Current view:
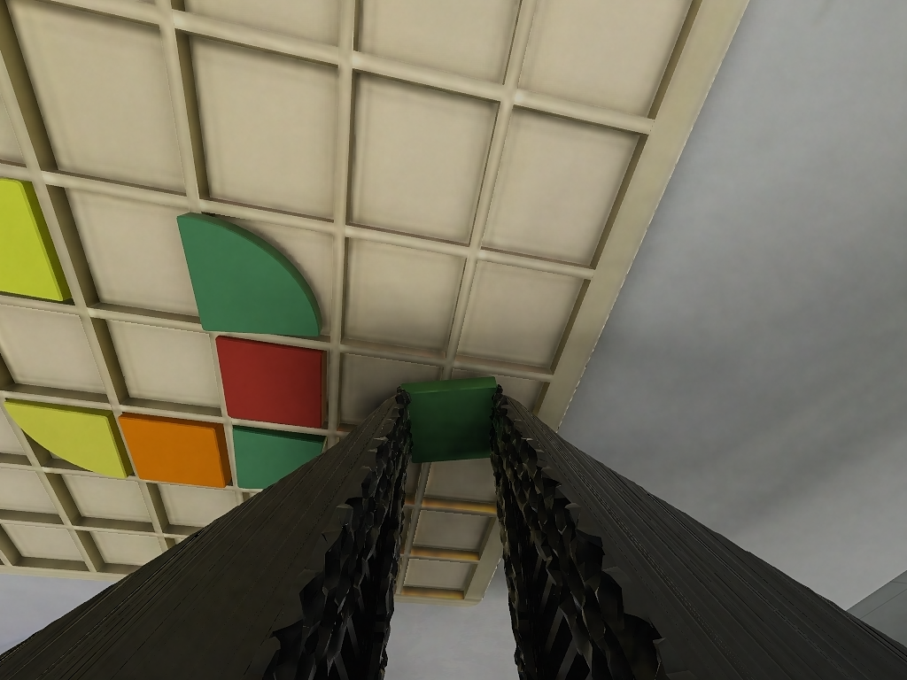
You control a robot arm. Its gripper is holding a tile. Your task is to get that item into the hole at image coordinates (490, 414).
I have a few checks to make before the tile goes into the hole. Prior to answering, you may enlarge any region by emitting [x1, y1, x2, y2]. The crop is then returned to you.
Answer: [290, 240, 600, 550]
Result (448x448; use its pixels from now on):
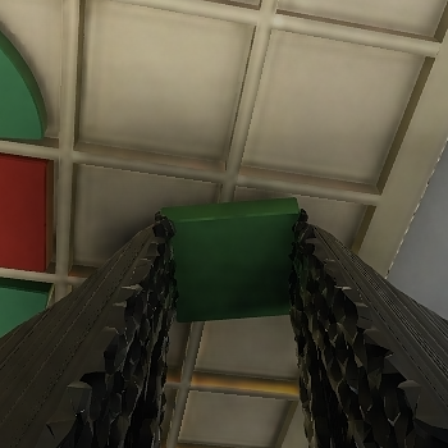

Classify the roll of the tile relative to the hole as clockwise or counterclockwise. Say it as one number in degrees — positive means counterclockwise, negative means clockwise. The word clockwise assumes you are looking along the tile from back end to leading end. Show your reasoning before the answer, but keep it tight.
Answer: Across its leading end, its midline runs from (169, 259) to (298, 249)
Matched to the hole, that would run from (169, 246) to (297, 263)
So it's rolled about 15° counterclockwise
Final answer: 15

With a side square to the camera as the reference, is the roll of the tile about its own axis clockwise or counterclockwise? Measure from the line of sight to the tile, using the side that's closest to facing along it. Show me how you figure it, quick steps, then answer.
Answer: Across its leading end, its midline runs from (169, 259) to (298, 249)
Square to the camera, that would run from (169, 256) to (298, 253)
So it's rolled about 4° counterclockwise
Final answer: counterclockwise

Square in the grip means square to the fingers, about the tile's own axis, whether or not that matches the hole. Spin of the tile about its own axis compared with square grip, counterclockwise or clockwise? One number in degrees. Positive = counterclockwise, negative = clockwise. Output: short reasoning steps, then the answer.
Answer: Across its leading end, its midline runs from (169, 259) to (298, 249)
Square in the fingers, that would run from (168, 254) to (298, 255)
So it's rolled about 6° counterclockwise
Final answer: 6

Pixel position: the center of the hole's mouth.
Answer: (290, 251)

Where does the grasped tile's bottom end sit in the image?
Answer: (234, 254)

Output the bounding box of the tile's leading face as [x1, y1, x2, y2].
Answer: [159, 196, 300, 306]

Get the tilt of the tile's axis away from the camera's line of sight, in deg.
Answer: 41°

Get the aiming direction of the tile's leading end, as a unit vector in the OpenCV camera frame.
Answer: [-0.02, -0.47, 0.88]

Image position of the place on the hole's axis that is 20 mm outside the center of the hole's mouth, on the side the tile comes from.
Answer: (303, 332)

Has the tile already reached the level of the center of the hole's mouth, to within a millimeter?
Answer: yes

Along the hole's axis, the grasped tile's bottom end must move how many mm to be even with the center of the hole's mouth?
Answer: 0.5 mm

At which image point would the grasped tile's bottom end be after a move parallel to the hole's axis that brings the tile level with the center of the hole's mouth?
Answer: (234, 253)
